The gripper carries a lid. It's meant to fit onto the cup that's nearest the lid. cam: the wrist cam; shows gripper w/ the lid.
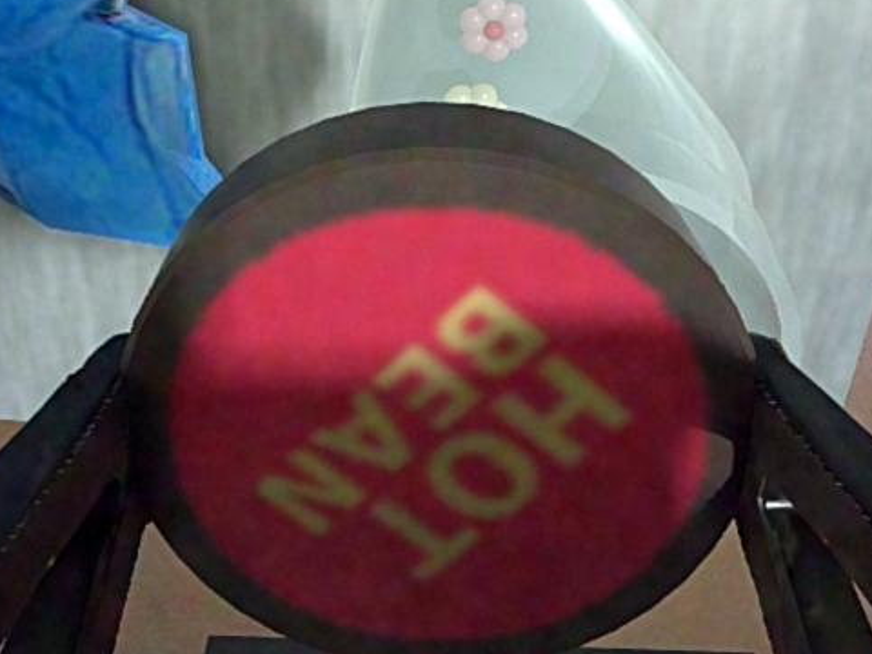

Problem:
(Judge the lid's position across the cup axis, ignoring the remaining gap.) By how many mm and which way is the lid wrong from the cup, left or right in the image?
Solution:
17.3 mm left
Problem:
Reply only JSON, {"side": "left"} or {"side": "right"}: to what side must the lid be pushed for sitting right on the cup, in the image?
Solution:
{"side": "right"}
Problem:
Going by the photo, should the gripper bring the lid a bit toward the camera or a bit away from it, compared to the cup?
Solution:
A bit away from the camera, 7.7 mm.
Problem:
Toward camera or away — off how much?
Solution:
7.7 mm toward the camera.
